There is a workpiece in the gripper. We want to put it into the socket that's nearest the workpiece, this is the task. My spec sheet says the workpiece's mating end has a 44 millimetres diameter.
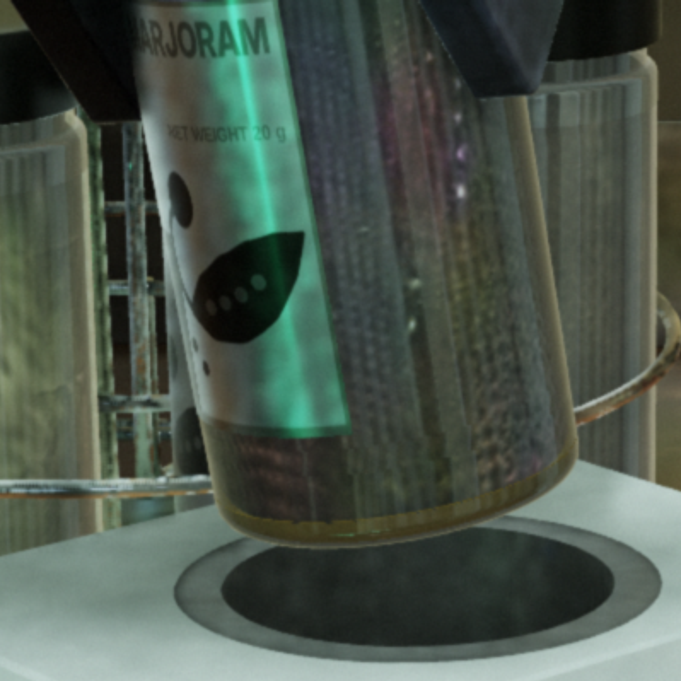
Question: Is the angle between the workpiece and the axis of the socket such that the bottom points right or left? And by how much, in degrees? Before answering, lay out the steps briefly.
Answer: Bottom at [400, 490]
50 mm back along its center line: [330, 80]
If it were straight, that would be at [391, 74]
The difference has a component of 61.4 px left
At about 8.69 px/mm, that's 61.4 / 8.69 = 7.1 mm
Its tail end leans asin(7.1 / 50) = 8° that way, so its bottom points right
Final answer: right, 8 deg
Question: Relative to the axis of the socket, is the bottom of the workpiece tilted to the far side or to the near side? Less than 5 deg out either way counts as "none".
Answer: none
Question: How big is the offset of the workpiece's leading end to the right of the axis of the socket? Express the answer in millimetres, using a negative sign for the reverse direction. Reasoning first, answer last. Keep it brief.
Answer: Bottom at [400, 490], socket at [418, 583]
Gap along the axis ≈ 11.4 mm
Pushed straight in, it lands at [402, 580]
Its miss has a component of 16.2 px left
Scale that way ≈ 8.33 px/mm
Offset = 16.2 / 8.33 = 1.9 mm
Final answer: -1.9
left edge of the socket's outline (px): [220, 586]
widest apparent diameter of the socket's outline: 392 px
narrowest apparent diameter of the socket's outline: 121 px
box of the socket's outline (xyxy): [222, 524, 615, 646]
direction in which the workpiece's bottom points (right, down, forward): [0.14, 0.93, 0.34]
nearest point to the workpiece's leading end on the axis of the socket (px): [416, 492]
